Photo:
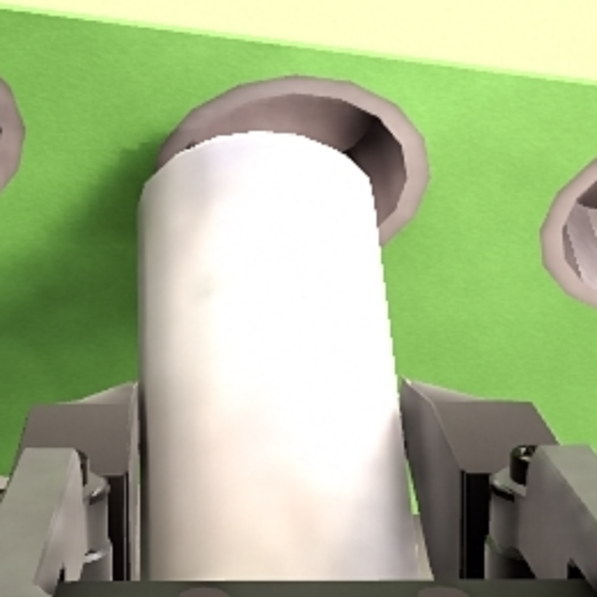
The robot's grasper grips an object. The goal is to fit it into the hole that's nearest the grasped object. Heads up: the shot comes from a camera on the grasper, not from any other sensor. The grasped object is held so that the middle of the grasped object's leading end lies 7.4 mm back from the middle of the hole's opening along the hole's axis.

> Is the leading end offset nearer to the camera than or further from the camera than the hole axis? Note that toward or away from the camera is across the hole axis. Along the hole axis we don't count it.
Nearer

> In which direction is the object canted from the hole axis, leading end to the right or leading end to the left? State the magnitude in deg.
Right, 1 degree

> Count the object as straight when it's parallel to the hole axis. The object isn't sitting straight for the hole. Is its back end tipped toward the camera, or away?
Away
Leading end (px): (254, 194)
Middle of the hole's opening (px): (290, 181)
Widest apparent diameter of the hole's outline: 234 px
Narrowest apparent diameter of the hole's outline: 166 px
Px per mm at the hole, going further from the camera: 4.6
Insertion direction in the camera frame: [-0.02, -0.63, 0.78]
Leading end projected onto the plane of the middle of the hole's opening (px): (251, 161)
